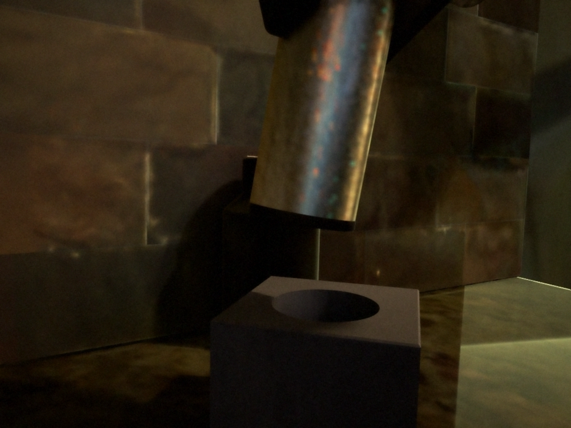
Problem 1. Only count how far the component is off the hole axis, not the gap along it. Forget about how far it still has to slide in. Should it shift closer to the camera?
No
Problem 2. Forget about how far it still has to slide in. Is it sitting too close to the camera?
Yes
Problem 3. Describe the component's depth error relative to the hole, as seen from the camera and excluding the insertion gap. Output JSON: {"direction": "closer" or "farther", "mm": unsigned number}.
{"direction": "closer", "mm": 6.7}
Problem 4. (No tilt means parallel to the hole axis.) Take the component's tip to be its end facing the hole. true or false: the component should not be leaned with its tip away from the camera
false
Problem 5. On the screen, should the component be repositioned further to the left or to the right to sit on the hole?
It should be repositioned further to the right.
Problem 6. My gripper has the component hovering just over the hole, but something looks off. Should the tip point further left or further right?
Further right.
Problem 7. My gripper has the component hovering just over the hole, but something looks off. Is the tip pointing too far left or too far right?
Too far left.
